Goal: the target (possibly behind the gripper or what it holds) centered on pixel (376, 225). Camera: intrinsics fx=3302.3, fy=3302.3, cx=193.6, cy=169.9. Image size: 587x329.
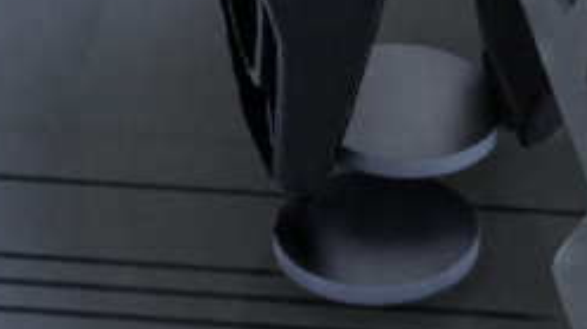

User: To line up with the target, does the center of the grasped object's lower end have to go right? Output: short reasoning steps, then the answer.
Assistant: Leading end at (400, 126), target at (376, 225)
Gap along the axis ≈ 3.7 mm
Pushed straight on, it lands at (400, 157)
Its miss has a component of 25.4 px right
Scale that way ≈ 10.2 px/mm
Offset = 25.4 / 10.2 = 2.5 mm
Final answer: no
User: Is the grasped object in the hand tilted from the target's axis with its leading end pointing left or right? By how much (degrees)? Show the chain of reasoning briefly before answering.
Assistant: Leading end at (400, 126)
10 mm back along its center line: (406, 43)
If it were straight, that would be at (399, 40)
The difference has a component of 7.4 px right
At about 10.31 px/mm, that's 7.4 / 10.31 = 0.7 mm
Its top leans asin(0.7 / 10) = 4° that way, so its leading end points left
Final answer: left, 4°
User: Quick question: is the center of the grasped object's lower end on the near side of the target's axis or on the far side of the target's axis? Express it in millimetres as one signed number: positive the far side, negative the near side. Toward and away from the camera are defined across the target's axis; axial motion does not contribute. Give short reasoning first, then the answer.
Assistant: Leading end at (400, 126), target at (376, 225)
Gap along the axis ≈ 3.7 mm
Pushed straight on, it lands at (400, 157)
Its miss has a component of 68.2 px to the far side
Scale that way ≈ 5.84 px/mm
Offset = 68.2 / 5.84 = 11.7 mm
Final answer: 11.7
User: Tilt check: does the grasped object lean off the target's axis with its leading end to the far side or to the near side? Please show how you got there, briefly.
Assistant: If it were straight, the grasped object would be seen about 56° from end-on
It's seen about 54° from end-on
Its top leans 56 - 54 = 2° to the near side, so its leading end points to the far side
Final answer: far side
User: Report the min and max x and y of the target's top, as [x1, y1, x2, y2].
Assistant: [273, 167, 480, 288]
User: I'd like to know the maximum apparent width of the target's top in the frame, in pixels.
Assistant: 207 px
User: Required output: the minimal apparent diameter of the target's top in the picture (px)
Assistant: 120 px
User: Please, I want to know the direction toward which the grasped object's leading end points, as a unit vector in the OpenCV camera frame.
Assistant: [-0.02, 0.80, 0.60]
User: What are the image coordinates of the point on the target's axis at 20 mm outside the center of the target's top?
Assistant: (373, 51)
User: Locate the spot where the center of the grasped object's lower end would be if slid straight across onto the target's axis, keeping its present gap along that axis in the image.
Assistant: (375, 194)
